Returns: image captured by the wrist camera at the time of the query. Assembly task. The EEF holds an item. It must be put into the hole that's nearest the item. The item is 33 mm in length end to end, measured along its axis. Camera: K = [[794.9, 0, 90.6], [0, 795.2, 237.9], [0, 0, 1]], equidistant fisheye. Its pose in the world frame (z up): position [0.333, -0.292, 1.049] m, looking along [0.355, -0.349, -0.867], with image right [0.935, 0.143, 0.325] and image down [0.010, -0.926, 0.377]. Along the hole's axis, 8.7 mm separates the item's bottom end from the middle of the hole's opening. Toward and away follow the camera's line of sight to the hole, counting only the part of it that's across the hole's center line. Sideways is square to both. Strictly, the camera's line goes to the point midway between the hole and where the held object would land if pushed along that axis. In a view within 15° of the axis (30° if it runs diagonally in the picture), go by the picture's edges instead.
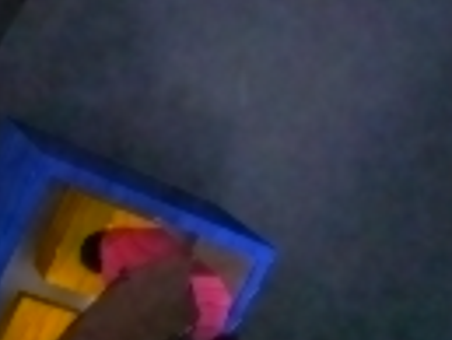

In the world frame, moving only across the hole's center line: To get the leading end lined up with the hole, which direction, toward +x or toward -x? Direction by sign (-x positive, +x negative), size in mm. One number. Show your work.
Move to the right ≈ -3.6 mm, along [0.69, 0.73, 0.00]
Move further from the camera ≈ 5.2 mm, along [0.73, -0.69, 0.00]
x: -3.6 × 0.69 + 5.2 × 0.73 = 1.3 mm
Answer: -1.3
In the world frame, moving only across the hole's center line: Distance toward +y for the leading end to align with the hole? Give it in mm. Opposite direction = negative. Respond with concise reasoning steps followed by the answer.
Move to the right ≈ -3.6 mm, along [0.69, 0.73, 0.00]
Move further from the camera ≈ 5.2 mm, along [0.73, -0.69, 0.00]
y: -3.6 × 0.73 + 5.2 × -0.69 = -6.2 mm
Answer: -6.2
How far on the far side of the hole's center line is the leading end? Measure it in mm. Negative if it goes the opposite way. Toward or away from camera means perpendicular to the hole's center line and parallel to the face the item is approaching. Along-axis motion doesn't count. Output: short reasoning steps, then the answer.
Leading end at (116, 242), hole at (103, 253)
Gap along the axis ≈ 8.7 mm
Pushed straight in, it lands at (102, 228)
Its miss has a component of 19.4 px nearer to the camera
Scale that way ≈ 3.76 px/mm
Offset = 19.4 / 3.76 = 5.2 mm
Answer: -5.2
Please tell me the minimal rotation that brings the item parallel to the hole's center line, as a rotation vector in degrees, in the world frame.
[-2, -5, 0]
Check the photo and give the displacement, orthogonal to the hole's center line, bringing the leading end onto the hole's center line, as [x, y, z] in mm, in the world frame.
[1.2, -6.2, 0.0]
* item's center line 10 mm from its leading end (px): (136, 262)
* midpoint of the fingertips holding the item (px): (186, 299)
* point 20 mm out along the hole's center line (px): (136, 290)
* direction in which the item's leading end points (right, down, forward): [-0.40, -0.41, 0.82]
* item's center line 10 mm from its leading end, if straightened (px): (133, 261)
